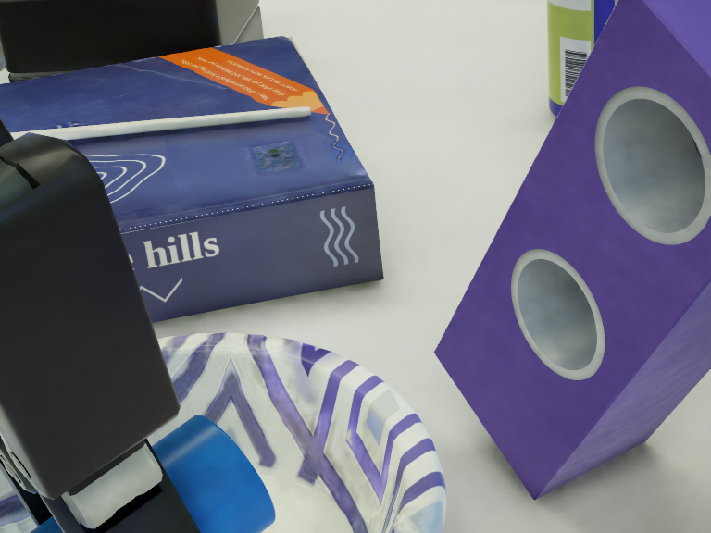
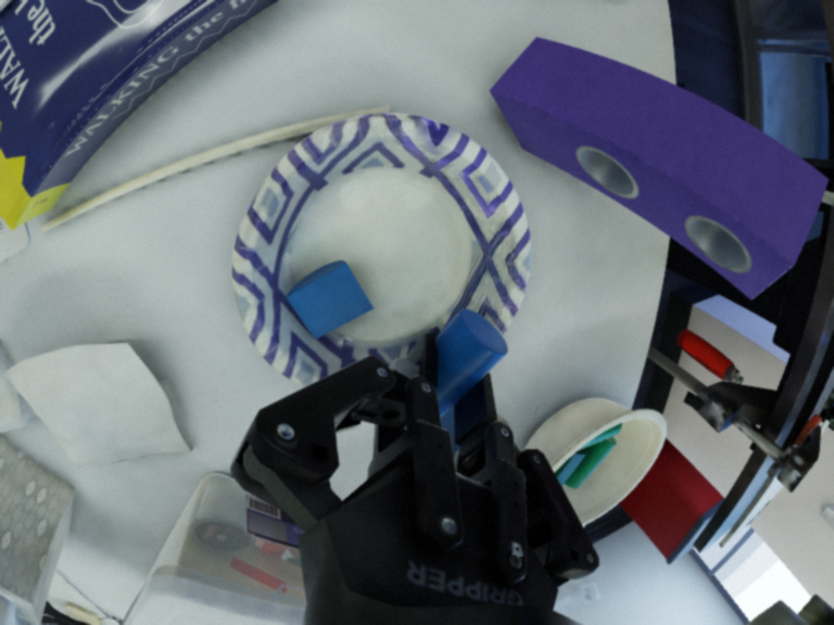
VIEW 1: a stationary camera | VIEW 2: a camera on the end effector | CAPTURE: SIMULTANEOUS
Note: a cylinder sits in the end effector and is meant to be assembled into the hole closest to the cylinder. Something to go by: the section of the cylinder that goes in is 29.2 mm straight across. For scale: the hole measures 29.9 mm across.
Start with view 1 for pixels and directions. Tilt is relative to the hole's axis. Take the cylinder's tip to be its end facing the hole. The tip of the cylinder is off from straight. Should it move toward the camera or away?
away
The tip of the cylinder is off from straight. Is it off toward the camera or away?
toward
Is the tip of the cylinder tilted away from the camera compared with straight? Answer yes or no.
no
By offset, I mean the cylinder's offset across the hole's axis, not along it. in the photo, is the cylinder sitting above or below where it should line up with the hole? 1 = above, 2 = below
2
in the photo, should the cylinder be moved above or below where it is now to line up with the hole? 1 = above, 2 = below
1
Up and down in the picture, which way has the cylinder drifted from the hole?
Down
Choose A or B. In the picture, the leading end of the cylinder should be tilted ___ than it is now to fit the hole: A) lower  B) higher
A
